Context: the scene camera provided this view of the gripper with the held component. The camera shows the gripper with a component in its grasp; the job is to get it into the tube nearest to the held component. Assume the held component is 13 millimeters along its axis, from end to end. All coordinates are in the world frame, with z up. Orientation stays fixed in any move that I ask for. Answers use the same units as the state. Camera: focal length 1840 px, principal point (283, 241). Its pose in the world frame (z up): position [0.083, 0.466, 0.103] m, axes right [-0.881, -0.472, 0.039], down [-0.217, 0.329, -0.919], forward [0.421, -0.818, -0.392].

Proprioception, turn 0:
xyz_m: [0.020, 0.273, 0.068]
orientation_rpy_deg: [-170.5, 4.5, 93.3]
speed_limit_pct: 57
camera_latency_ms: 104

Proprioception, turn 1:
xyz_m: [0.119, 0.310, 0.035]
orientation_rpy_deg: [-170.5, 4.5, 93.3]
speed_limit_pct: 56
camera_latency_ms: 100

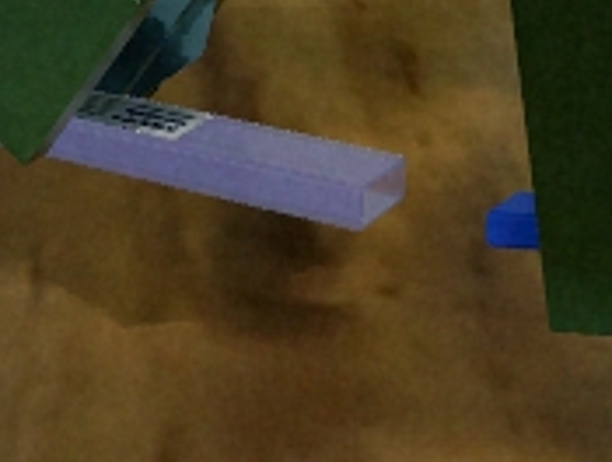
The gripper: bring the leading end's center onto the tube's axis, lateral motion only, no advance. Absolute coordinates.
[0.119, 0.310, 0.035]

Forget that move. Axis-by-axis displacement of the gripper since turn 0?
[0.099, 0.037, -0.033]
